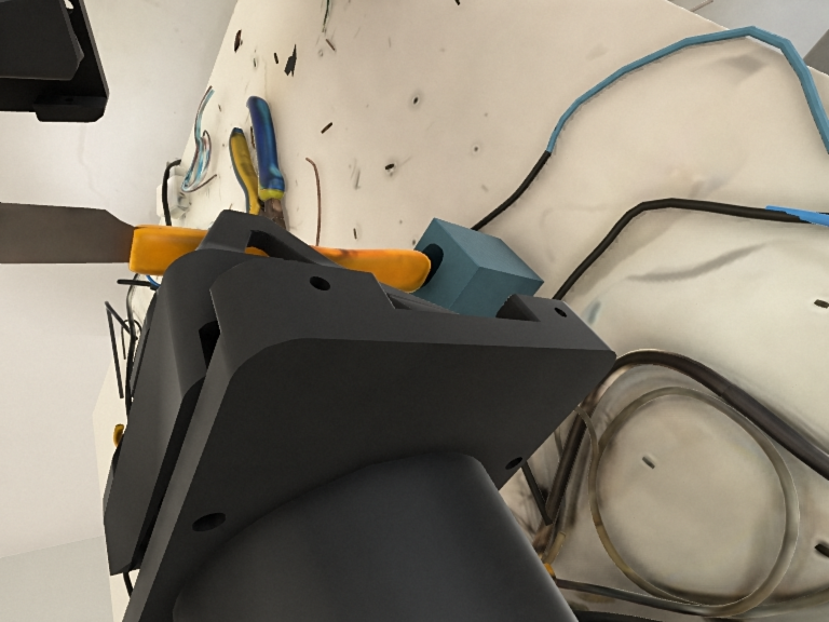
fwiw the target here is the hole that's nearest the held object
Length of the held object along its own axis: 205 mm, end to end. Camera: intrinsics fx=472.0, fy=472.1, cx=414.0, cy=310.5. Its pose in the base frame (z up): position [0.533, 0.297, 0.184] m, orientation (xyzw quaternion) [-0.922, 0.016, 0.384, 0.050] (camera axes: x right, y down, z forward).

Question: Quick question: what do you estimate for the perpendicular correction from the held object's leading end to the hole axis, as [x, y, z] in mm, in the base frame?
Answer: [0.6, 3.1, 0.0]
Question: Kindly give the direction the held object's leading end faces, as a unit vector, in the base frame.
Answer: [0.05, 0.07, -1.00]
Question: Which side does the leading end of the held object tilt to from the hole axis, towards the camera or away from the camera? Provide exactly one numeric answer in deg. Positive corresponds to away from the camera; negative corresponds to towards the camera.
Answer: -2
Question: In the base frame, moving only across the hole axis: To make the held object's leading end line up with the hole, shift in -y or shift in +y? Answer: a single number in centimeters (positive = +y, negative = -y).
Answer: 0.31
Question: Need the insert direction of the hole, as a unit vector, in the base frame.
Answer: [0.00, 0.00, -1.00]
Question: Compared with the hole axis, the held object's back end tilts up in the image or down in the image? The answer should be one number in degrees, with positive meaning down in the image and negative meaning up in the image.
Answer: 5
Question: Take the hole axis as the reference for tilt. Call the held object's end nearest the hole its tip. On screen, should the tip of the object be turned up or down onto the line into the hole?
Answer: down
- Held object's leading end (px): (422, 273)
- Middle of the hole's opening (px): (426, 265)
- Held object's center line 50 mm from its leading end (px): (312, 264)
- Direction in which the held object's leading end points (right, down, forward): [0.75, 0.00, 0.67]
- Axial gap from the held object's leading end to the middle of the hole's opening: 0.13 cm
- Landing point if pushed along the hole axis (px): (425, 273)
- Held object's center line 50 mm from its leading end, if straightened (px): (316, 252)
